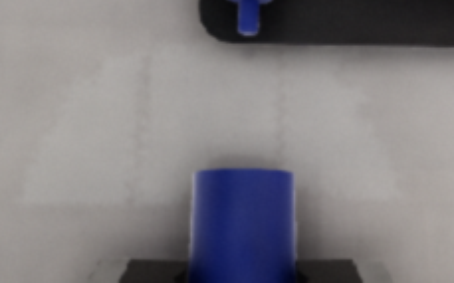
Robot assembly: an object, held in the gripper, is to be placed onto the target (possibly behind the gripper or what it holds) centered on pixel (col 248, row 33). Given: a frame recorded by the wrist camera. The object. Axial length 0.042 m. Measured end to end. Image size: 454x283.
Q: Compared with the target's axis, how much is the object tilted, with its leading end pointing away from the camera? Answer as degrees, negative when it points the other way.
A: +8.9
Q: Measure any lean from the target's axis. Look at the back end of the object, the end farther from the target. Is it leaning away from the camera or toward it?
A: Toward it
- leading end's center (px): (244,174)
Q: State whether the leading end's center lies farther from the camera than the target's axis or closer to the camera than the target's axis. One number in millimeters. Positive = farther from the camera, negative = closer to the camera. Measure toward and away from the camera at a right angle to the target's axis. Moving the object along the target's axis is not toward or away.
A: -2.0
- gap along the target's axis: 27.1 mm
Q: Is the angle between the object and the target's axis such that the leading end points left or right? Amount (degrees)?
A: left, 0.5 degrees
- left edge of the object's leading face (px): (193,173)
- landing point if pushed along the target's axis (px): (247,31)
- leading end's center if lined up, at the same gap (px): (244,173)
